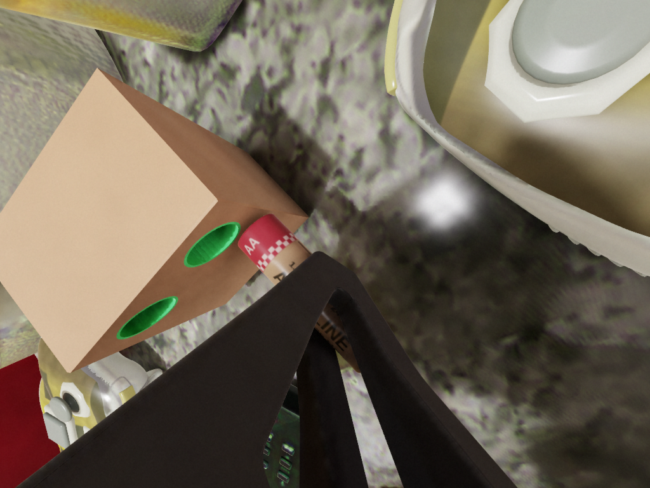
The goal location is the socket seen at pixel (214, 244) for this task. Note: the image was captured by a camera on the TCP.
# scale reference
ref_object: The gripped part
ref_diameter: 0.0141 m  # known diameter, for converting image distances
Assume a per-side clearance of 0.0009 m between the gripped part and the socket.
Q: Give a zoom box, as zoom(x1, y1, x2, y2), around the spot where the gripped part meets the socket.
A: zoom(140, 100, 420, 380)
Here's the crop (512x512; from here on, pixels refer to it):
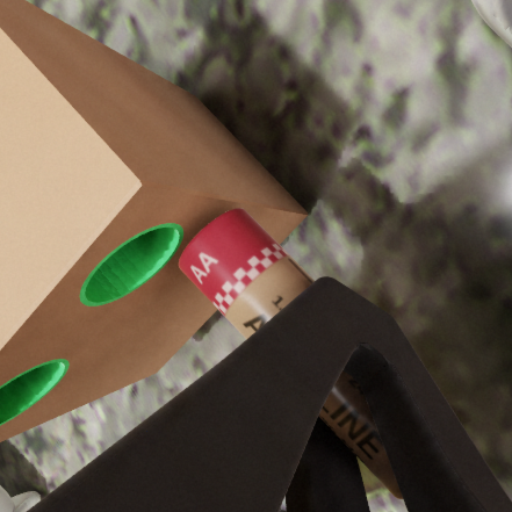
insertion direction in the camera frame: [-0.69, -0.72, 0.12]
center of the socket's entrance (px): [134, 265]
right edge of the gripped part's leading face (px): [239, 205]
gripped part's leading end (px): [207, 233]
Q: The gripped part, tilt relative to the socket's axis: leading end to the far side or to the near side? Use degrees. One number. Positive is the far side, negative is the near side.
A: -1
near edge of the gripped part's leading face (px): [199, 219]
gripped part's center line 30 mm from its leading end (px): [336, 367]
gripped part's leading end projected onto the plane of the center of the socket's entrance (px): [201, 227]
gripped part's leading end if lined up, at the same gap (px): [140, 272]
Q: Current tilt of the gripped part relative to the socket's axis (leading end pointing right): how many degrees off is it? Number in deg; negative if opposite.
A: -1
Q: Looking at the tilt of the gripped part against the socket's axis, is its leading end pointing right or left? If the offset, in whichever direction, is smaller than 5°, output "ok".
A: ok
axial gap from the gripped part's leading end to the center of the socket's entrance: 1 mm
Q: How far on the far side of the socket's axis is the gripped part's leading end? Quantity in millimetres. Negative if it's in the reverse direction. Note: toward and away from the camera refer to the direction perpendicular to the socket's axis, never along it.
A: +5
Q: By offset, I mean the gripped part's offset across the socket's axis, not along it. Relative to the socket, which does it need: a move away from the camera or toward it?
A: toward
